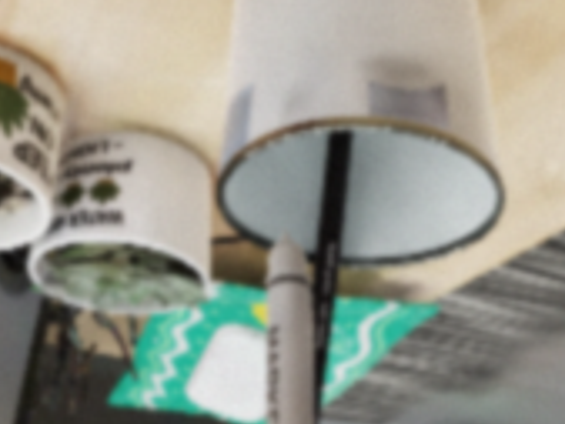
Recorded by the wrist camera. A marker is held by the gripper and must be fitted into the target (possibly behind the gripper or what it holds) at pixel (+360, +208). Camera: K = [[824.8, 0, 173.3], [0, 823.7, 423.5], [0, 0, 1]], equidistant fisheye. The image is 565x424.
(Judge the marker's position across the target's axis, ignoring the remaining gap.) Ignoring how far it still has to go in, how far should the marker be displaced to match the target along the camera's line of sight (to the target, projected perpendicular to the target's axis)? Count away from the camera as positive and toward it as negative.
+4 mm
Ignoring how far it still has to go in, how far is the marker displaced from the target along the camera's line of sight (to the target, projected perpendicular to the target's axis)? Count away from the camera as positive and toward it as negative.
-4 mm
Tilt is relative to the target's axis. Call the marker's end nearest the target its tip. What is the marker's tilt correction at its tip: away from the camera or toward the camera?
The tip needs 9° toward the camera.
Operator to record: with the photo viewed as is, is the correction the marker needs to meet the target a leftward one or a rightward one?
Rightward
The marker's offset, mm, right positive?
-19 mm
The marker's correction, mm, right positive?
19 mm
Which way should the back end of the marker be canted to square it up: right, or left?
It should be canted left.
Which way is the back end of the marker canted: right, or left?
It's canted right.
